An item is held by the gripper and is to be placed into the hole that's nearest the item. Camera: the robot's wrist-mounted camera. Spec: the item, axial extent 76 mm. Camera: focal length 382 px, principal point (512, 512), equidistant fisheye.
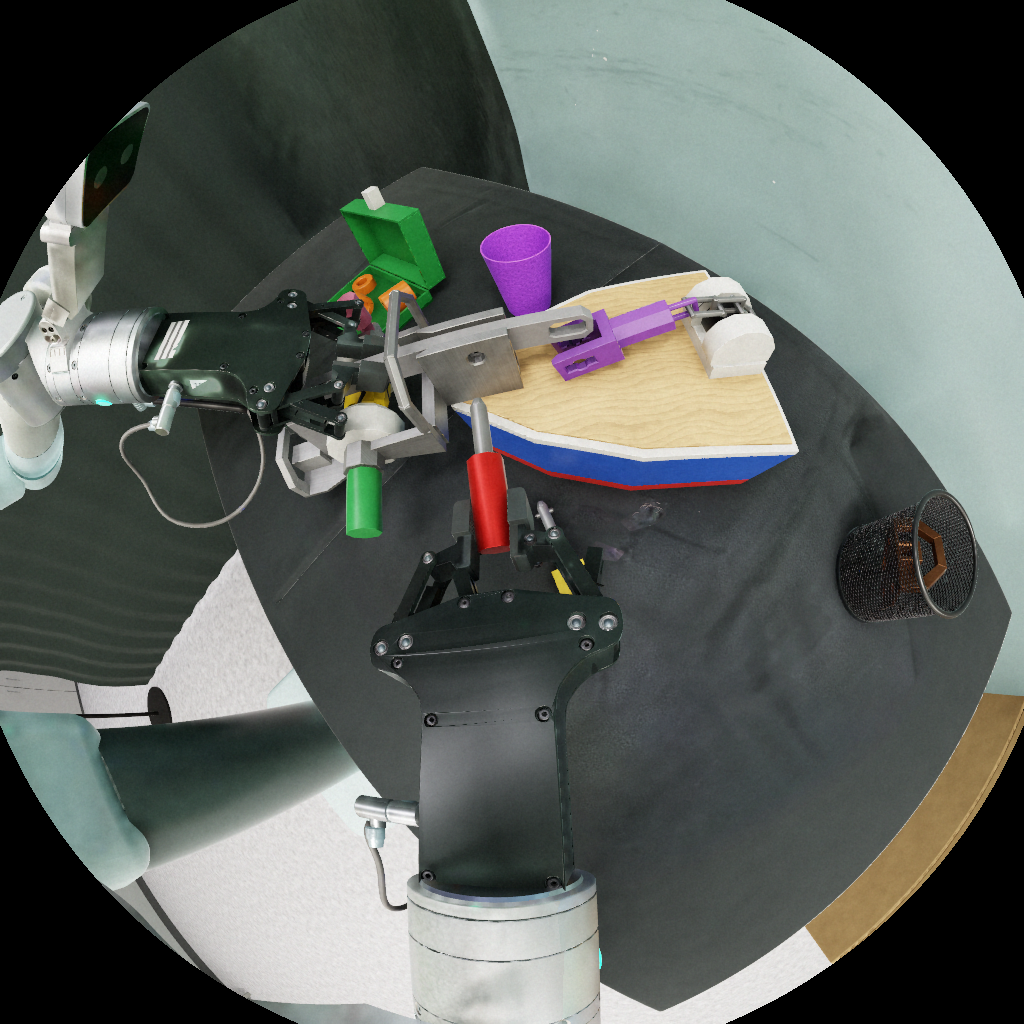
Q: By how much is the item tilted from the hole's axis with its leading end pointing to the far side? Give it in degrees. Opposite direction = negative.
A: -1.1
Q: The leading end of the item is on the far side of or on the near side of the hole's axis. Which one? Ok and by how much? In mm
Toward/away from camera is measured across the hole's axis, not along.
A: near side, 2 mm
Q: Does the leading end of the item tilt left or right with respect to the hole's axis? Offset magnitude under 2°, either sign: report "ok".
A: ok
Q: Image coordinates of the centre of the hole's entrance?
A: (476, 358)
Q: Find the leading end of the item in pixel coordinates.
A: (477, 399)
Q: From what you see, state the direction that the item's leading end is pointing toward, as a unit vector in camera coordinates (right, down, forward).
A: [-0.14, -0.95, 0.27]
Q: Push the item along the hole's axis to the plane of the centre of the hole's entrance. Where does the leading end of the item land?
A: (473, 356)
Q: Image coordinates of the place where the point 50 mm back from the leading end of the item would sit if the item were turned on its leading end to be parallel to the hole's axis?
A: (487, 492)
